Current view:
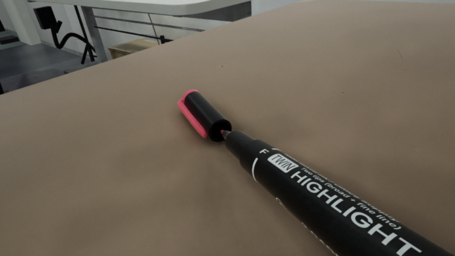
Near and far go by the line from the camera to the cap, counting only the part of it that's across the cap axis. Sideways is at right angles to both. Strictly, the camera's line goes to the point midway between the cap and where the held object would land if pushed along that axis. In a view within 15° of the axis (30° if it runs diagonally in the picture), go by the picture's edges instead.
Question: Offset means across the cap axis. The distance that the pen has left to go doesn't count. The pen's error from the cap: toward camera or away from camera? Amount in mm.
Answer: Toward camera, 1.9 mm.
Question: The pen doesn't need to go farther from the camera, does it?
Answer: Yes, it does.
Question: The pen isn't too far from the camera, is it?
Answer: No, it isn't.
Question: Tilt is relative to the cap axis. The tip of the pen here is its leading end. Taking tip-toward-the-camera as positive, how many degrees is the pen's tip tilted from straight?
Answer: -14 degrees
